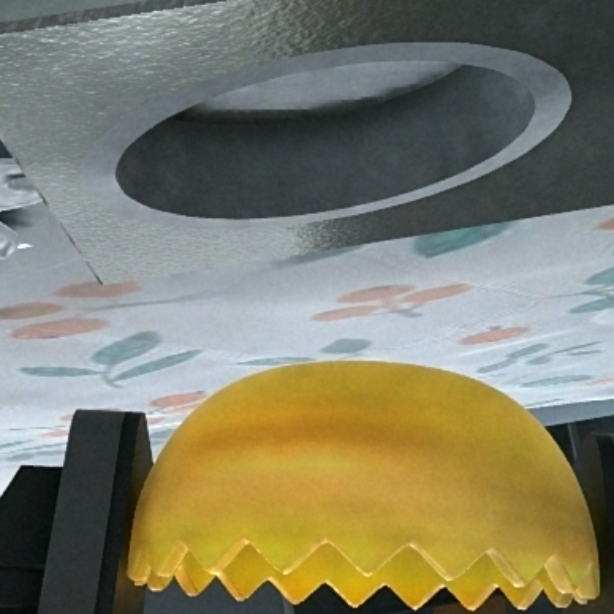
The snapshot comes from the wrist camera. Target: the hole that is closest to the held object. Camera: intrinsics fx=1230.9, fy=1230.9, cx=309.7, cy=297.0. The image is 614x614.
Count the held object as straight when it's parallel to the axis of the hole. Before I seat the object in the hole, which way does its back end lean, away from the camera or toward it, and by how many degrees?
Toward the camera, by 6 degrees.
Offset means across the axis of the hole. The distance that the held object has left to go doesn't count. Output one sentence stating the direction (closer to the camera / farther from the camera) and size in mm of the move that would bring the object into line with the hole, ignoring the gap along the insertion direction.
Move it 2.1 mm farther from the camera.
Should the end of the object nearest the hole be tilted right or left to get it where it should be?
left
